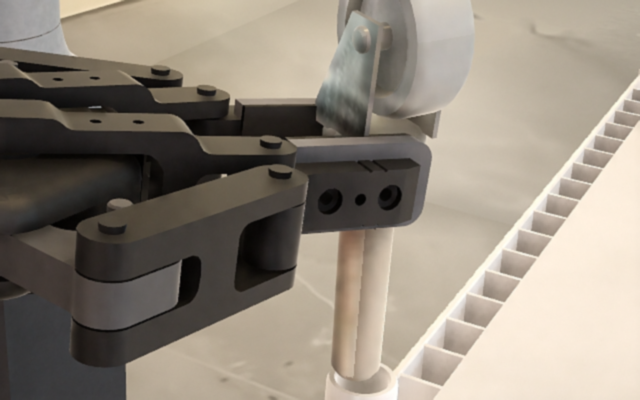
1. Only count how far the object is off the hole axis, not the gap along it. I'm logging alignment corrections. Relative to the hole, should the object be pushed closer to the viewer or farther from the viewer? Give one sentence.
It should be pushed farther from the viewer.
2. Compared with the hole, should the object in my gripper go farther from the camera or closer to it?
It should go farther from the camera.
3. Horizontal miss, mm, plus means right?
-2.6 mm
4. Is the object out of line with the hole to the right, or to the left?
left
